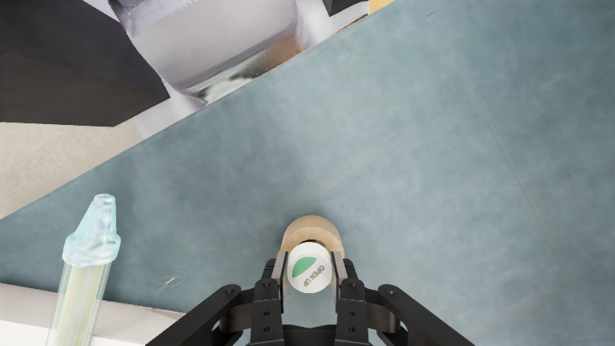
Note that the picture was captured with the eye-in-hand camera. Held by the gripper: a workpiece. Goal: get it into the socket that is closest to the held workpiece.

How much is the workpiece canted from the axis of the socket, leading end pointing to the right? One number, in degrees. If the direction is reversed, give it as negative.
-1
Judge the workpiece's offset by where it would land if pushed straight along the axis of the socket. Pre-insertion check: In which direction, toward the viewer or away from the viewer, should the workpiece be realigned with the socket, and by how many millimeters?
Away from the viewer, 6.1 mm
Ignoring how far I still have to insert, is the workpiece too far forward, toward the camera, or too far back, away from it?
It's too far forward.
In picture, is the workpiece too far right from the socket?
No
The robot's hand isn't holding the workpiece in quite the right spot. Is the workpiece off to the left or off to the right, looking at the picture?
It's off to the left.
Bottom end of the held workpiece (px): (309, 262)
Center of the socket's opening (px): (311, 258)
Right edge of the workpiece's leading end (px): (331, 262)
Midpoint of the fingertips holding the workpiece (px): (309, 268)
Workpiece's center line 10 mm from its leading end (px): (309, 269)
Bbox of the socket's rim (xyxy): [291, 239, 332, 277]
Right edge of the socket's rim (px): (332, 258)
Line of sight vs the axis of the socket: 26°
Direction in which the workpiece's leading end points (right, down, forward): [-0.01, -0.14, 0.99]
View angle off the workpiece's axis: 27°
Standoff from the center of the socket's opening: 17.9 mm
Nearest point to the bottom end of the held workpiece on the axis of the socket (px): (312, 270)
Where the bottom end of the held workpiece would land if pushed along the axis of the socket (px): (309, 251)
